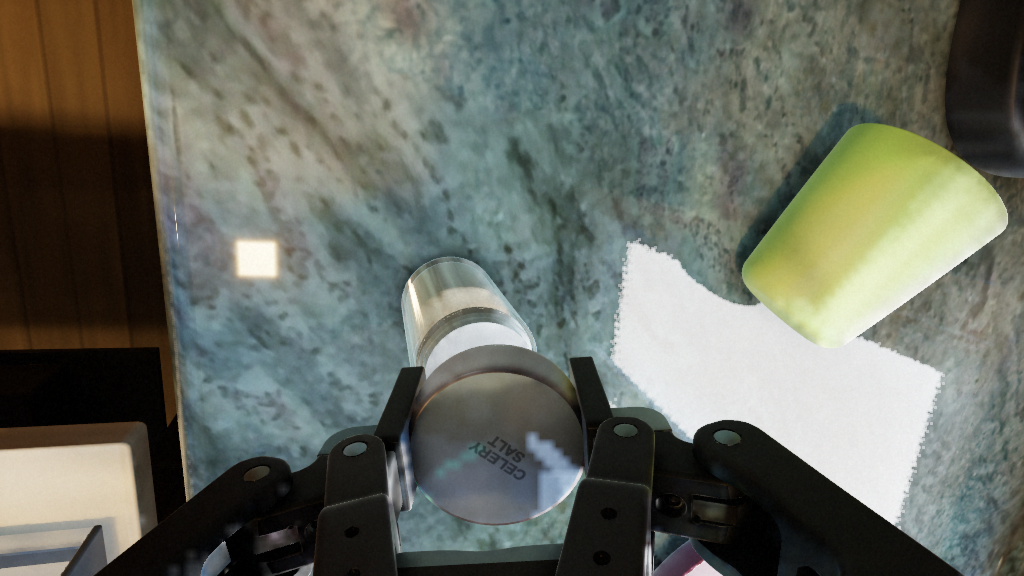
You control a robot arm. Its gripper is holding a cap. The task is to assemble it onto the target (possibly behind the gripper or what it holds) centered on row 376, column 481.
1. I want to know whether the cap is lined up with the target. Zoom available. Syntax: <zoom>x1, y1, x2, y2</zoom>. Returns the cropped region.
<zoom>350, 240, 650, 540</zoom>
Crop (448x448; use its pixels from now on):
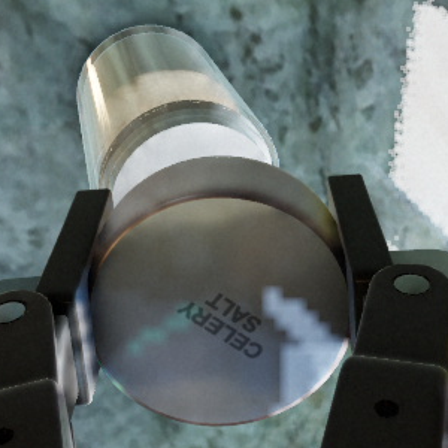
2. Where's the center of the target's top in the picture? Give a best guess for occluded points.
(195, 203)
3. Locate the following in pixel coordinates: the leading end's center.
(219, 270)
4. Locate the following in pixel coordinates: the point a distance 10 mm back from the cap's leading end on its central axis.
(219, 301)
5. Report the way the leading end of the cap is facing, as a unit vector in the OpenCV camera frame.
[-0.01, -0.28, 0.96]
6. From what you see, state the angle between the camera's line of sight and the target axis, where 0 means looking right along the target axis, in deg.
28°
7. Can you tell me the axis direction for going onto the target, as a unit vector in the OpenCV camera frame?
[-0.24, -0.28, 0.93]
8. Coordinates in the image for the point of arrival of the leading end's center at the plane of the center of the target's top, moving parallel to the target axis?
(189, 196)
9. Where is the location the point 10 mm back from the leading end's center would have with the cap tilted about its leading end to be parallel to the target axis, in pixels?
(232, 300)
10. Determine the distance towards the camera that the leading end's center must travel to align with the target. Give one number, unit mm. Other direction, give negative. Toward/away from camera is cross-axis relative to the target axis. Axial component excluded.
-2.2
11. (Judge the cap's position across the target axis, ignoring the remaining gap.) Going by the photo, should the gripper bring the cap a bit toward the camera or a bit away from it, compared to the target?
A bit away from the camera, 2.2 mm.
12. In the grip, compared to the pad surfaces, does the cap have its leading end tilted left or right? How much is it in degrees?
left, 1°
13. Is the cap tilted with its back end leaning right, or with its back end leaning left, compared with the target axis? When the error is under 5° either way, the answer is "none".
left
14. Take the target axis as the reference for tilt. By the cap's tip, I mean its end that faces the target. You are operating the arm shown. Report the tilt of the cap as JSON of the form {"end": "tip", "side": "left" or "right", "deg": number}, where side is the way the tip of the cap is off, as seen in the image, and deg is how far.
{"end": "tip", "side": "right", "deg": 12}
